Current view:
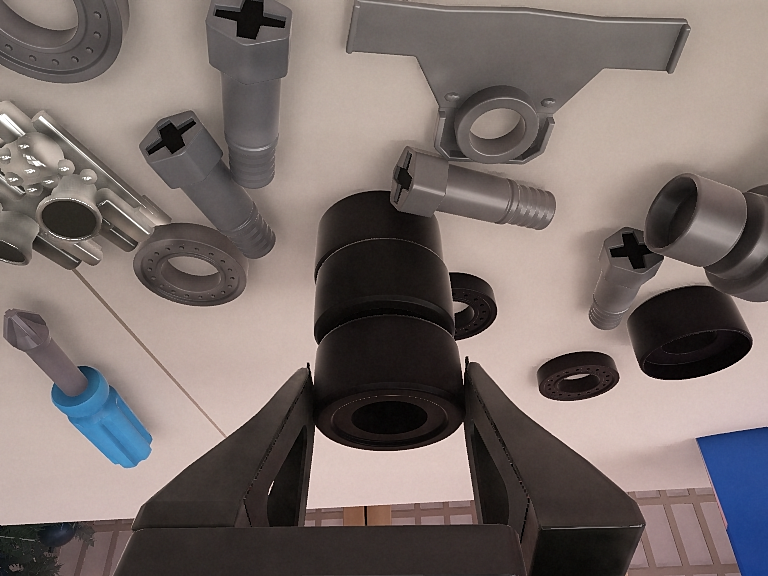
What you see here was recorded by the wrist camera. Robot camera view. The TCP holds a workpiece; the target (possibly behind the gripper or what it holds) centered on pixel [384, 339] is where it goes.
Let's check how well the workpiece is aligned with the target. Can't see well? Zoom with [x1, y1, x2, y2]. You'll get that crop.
[260, 230, 500, 470]
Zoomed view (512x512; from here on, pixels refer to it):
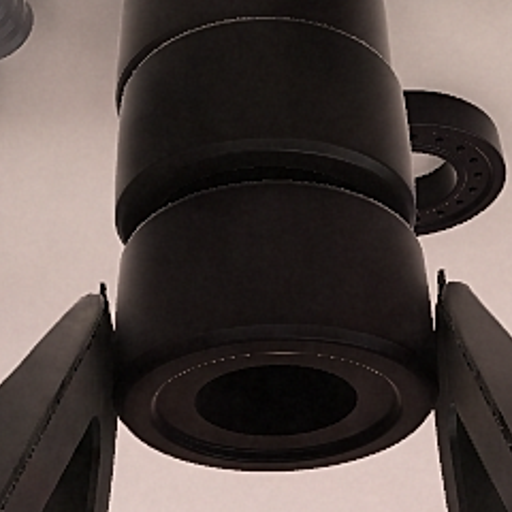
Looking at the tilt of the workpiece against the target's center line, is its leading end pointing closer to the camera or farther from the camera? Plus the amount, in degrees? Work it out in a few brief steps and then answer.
Leading end at (271, 265)
20 mm back along its center line: (275, 390)
If it were straight, that would be at (275, 392)
The difference has a component of 1.9 px closer to the camera
At about 2.99 px/mm, that's 1.9 / 2.99 = 0.6 mm
Its rear end leans asin(0.6 / 20) = 2° that way, so its leading end points farther from the camera
Answer: 2° farther
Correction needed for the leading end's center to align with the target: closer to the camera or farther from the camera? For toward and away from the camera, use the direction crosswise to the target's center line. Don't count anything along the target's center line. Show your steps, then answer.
Leading end at (271, 265), target at (265, 233)
Gap along the axis ≈ 3.4 mm
Pushed straight on, it lands at (271, 245)
Its miss has a component of 12.8 px farther from the camera
Scale that way ≈ 3.47 px/mm
Offset = 12.8 / 3.47 = 3.7 mm
Answer: Closer
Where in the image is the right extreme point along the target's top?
(414, 229)
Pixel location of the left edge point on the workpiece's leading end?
(120, 270)
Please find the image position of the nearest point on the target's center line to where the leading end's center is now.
(265, 253)
